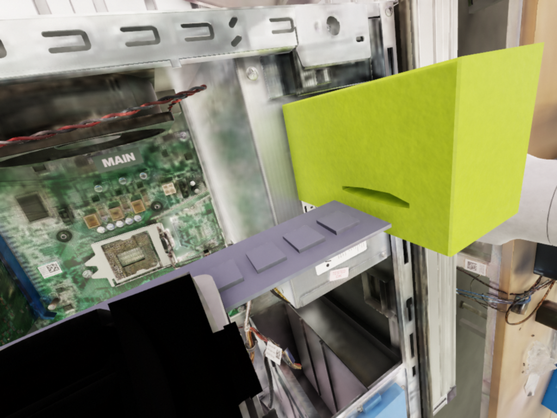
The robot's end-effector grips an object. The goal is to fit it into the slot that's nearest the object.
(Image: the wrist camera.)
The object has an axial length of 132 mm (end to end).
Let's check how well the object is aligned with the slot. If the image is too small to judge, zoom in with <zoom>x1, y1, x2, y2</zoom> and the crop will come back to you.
<zoom>140, 98, 460, 418</zoom>
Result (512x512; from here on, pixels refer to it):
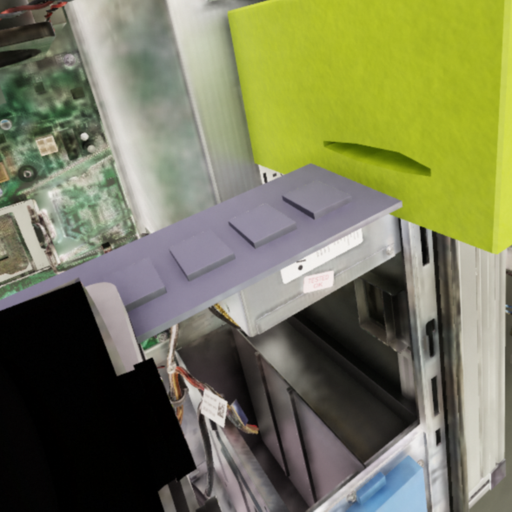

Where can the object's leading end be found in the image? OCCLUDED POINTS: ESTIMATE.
(350, 181)

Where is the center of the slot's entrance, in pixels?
(369, 155)

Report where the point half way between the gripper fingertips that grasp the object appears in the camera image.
(66, 375)

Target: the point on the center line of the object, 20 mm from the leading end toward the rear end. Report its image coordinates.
(274, 217)

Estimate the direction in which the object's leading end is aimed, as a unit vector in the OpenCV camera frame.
[0.89, -0.37, 0.28]

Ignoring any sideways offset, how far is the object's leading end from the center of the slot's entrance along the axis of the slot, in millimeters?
5.6 mm

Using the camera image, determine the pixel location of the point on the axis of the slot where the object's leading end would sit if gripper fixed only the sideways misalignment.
(350, 163)

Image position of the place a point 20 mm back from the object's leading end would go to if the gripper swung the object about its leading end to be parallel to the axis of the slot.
(277, 214)

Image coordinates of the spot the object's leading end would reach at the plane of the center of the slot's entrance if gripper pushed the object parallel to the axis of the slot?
(368, 173)

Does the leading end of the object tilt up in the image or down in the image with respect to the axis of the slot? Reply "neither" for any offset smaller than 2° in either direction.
neither

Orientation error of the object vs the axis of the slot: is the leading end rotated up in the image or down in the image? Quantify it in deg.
1° up

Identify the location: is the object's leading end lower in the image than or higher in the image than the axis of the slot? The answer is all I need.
lower

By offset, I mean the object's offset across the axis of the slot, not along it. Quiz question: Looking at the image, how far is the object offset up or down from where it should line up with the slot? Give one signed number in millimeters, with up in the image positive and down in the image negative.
-3.7 mm

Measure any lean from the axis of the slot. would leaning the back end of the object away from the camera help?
no

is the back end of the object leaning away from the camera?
yes

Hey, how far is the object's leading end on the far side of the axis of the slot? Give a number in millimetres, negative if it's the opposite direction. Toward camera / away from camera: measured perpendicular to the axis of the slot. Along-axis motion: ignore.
2.8
